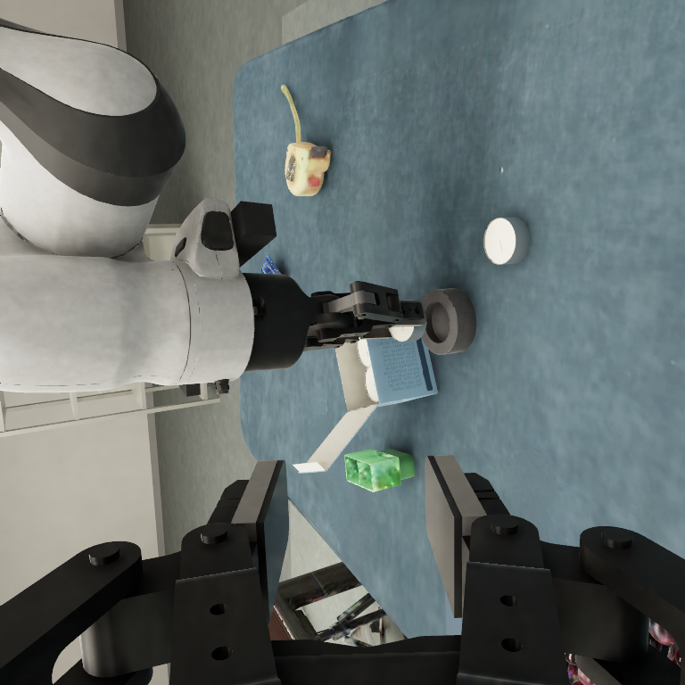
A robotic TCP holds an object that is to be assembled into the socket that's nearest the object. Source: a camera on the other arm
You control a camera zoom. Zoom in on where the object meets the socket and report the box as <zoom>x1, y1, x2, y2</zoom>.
<zoom>380, 260, 480, 360</zoom>
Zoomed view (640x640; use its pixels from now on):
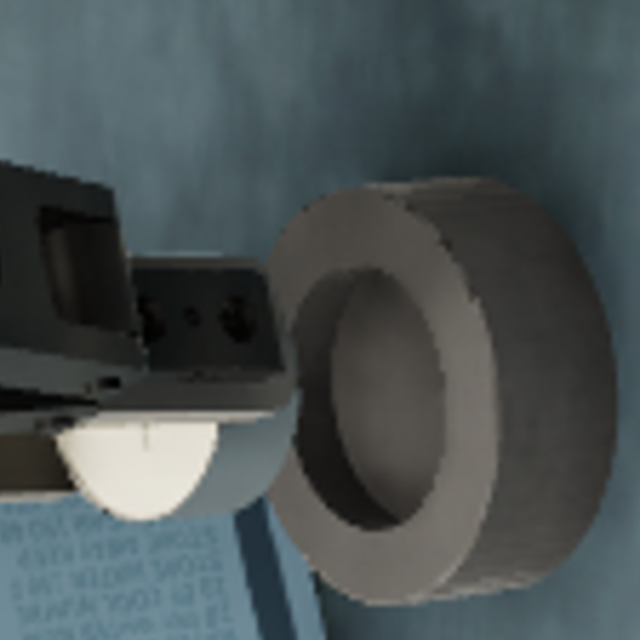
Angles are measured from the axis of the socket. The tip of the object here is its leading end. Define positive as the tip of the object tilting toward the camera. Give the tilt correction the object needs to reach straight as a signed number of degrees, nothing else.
8
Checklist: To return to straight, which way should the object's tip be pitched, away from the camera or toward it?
The tip should be pitched 8° toward the camera.
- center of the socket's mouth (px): [363, 397]
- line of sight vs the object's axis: 48°
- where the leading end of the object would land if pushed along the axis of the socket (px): [366, 365]
